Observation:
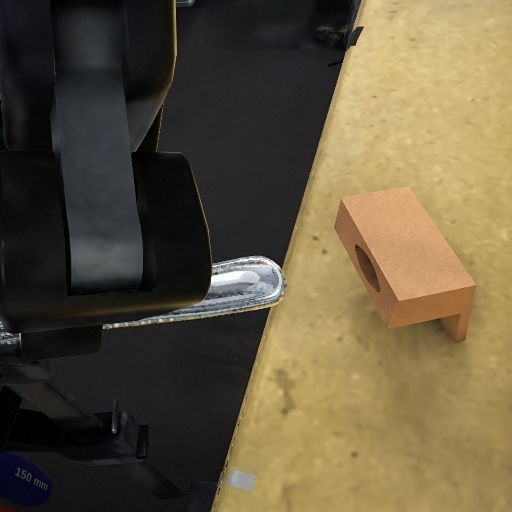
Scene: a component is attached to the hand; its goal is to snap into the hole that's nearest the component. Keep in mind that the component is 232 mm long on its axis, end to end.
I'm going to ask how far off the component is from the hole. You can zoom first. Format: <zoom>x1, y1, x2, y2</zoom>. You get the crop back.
<zoom>160, 70, 450, 360</zoom>
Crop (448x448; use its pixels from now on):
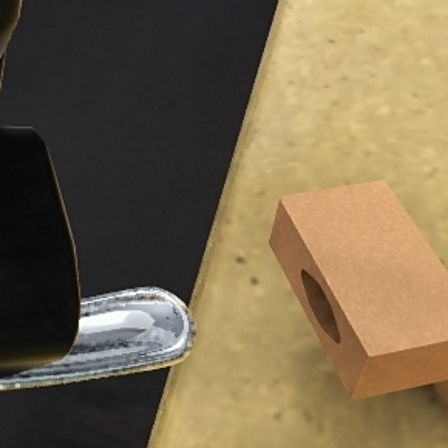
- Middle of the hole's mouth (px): (320, 305)
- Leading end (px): (193, 318)
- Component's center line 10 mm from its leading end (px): (148, 326)
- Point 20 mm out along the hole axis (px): (237, 321)
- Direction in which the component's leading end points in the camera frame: [0.95, -0.17, 0.25]
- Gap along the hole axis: 32 mm
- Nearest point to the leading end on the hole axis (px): (187, 330)
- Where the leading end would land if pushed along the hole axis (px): (330, 292)
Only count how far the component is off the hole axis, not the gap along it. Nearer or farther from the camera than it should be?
nearer
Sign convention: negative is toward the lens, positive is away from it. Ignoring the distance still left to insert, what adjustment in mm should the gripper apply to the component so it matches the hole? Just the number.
7
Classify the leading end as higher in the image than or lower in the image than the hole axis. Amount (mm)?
2 mm higher
